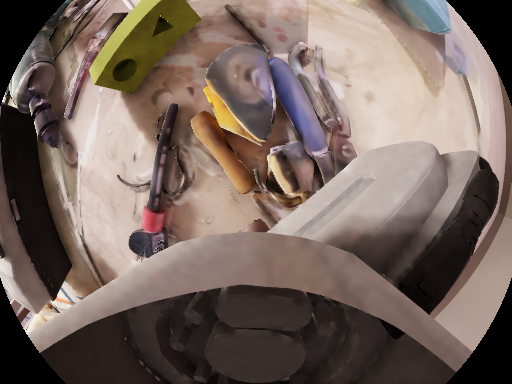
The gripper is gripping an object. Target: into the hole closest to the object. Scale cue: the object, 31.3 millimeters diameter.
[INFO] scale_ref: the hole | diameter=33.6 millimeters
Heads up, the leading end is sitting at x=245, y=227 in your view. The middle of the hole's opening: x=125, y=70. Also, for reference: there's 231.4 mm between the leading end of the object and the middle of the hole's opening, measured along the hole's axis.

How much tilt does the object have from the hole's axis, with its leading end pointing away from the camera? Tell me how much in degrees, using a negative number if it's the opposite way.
16
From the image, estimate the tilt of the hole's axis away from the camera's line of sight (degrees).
38°
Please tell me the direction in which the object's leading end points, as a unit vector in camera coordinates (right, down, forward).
[-0.60, -0.76, 0.25]
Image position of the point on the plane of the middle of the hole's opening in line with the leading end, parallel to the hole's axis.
x=129, y=67
